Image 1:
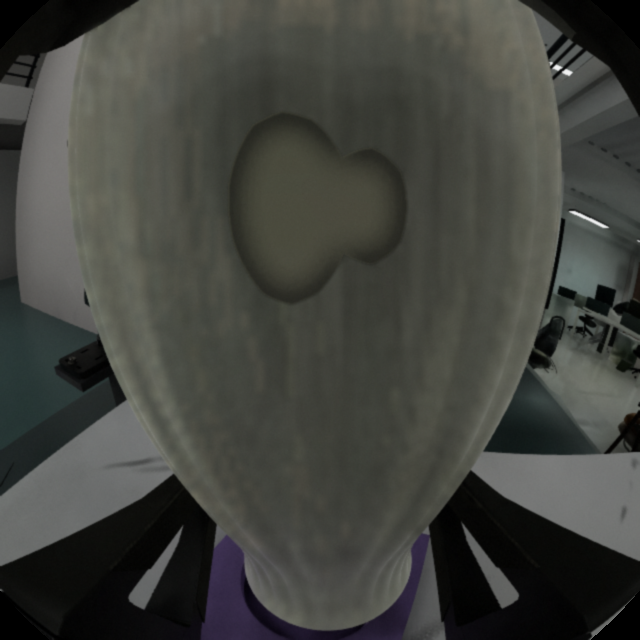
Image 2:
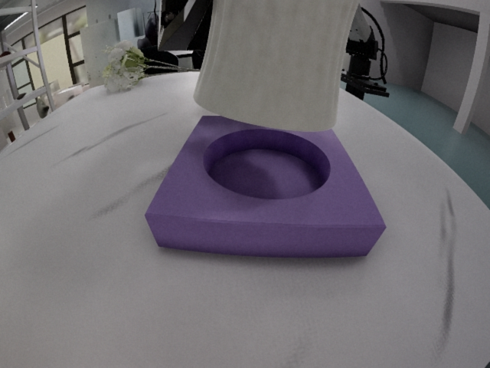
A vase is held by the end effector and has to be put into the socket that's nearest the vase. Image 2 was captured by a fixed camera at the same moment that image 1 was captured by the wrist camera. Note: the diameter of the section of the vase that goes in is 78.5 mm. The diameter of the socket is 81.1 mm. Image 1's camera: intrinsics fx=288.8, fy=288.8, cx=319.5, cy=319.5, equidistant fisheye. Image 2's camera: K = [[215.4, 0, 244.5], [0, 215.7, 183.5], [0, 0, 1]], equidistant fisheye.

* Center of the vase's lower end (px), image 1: (327, 556)
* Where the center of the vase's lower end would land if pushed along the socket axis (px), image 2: (262, 156)
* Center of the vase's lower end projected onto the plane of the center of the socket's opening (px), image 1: (320, 578)
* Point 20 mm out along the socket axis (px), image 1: (316, 567)
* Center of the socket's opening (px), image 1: (313, 579)
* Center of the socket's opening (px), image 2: (267, 155)

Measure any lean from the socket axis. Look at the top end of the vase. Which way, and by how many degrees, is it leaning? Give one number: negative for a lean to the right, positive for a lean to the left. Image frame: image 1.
+7°

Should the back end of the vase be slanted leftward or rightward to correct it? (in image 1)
It should be slanted rightward.
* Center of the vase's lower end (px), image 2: (265, 103)
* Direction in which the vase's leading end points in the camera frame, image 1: [0.03, 0.95, 0.32]
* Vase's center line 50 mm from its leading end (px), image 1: (326, 502)

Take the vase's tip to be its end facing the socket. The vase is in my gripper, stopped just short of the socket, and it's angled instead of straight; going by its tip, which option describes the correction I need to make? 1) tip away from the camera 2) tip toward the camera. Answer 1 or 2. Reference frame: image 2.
1

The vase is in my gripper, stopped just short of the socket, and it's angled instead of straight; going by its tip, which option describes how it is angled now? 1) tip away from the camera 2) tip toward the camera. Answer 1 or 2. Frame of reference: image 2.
2
